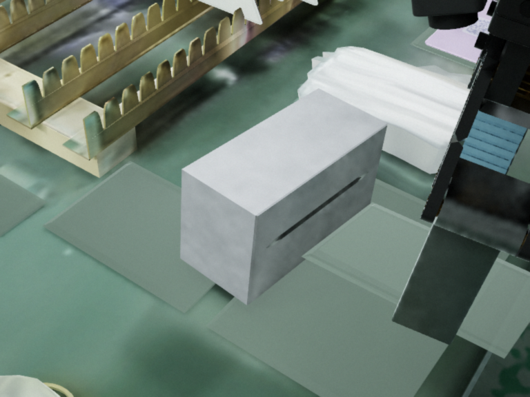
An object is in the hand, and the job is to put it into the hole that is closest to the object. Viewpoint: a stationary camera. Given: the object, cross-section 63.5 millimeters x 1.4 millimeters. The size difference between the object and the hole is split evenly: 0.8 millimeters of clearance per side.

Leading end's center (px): [339, 227]
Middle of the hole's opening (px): [320, 207]
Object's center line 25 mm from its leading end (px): [387, 250]
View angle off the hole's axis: 66°
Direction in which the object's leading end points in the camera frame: [-0.81, -0.38, 0.44]
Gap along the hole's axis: 12 mm
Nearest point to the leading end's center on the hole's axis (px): [342, 220]
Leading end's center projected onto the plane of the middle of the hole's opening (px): [317, 214]
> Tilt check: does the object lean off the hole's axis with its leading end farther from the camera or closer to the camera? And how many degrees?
1° closer
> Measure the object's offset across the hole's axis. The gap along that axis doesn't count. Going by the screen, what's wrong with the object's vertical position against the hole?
It's low
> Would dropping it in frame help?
No
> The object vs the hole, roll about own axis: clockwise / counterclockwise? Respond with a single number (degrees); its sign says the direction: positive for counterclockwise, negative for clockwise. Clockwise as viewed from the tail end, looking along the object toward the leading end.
-8
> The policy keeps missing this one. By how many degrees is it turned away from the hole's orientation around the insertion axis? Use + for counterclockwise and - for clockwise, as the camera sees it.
-8°
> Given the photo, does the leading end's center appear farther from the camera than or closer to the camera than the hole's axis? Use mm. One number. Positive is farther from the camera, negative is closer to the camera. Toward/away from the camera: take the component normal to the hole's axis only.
1
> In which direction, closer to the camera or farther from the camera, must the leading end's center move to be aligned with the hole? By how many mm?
1 mm closer
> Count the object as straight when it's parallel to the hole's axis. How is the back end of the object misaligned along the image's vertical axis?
Tilted up
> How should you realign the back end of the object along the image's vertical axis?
Tilt it down
